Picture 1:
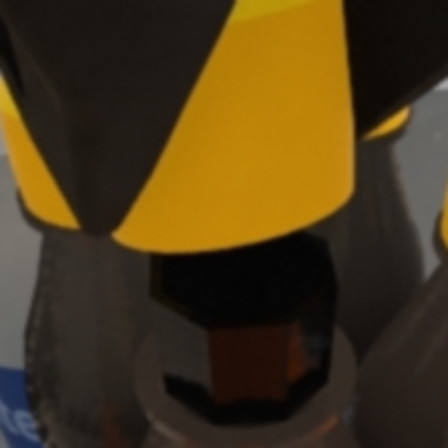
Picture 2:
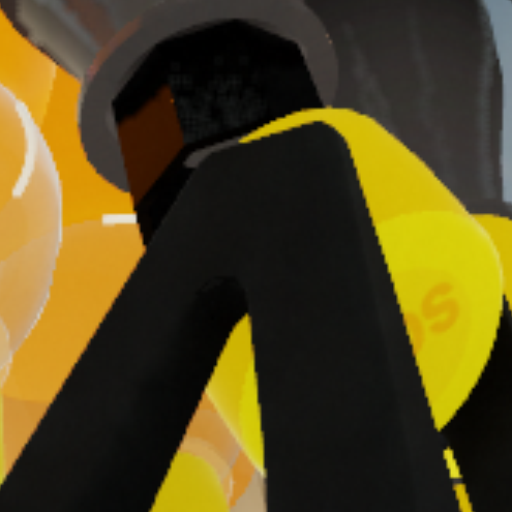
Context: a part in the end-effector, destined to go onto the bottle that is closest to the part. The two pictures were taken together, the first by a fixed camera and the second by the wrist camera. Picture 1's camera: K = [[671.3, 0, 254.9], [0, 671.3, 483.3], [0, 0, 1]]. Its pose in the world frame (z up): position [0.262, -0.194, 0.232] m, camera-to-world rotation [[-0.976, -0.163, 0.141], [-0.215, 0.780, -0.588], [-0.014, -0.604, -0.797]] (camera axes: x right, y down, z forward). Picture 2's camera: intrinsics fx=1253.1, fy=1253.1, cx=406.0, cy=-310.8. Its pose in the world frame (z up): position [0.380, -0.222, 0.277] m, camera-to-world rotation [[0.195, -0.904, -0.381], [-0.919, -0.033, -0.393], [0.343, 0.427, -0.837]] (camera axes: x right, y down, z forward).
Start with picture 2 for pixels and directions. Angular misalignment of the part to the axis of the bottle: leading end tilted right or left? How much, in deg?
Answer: 14 degrees left

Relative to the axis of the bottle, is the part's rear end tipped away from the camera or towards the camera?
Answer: Towards

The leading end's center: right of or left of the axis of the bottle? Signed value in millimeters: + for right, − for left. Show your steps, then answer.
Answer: Leading end at (288, 233), bottle at (243, 202)
Gap along the axis ≈ 6.3 mm
Pushed straight on, it lands at (272, 186)
Its miss has a component of 32.6 px right
Scale that way ≈ 9.84 px/mm
Offset = 32.6 / 9.84 = 3.3 mm
Final answer: +3.3
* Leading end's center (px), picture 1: (230, 202)
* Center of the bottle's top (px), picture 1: (241, 268)
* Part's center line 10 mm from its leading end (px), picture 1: (212, 103)
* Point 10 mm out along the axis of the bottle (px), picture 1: (238, 186)
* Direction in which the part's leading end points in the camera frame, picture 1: [0.16, 0.76, 0.63]
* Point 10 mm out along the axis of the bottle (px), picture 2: (267, 280)
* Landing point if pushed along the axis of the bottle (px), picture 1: (232, 252)

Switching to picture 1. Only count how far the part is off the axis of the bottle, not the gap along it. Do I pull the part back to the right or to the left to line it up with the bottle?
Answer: right

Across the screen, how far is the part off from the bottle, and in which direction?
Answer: 0.9 mm to the left

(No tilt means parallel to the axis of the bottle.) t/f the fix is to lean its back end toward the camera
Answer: true

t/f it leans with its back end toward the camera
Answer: false
